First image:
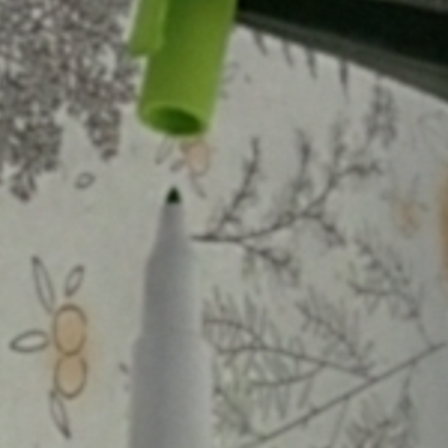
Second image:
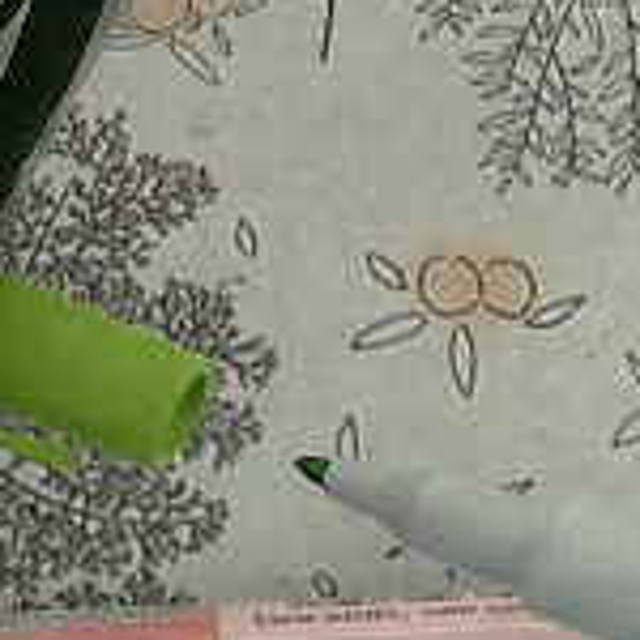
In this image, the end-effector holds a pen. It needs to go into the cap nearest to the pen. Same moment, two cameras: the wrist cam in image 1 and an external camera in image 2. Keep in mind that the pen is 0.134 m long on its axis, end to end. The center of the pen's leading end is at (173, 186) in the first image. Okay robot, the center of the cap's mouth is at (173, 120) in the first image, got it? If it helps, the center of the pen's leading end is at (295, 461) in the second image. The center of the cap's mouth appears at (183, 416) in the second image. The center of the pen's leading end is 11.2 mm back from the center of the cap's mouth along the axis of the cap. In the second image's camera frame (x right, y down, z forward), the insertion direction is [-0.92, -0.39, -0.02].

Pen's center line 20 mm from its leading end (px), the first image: (171, 321)
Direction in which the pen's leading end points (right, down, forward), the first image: [0.04, -0.71, 0.70]
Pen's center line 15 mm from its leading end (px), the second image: (452, 520)
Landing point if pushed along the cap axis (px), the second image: (175, 410)
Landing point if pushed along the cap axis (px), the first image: (188, 115)

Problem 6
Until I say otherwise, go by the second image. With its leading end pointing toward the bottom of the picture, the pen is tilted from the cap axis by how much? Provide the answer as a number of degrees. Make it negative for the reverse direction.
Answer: +2

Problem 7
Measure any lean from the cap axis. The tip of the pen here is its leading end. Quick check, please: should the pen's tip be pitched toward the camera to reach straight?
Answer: Yes

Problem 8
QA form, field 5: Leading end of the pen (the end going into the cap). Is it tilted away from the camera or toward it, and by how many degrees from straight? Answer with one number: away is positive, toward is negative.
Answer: 13°

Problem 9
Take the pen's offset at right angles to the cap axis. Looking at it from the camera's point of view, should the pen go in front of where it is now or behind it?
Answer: behind

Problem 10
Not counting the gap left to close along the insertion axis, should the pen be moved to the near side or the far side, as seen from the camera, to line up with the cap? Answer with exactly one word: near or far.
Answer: far
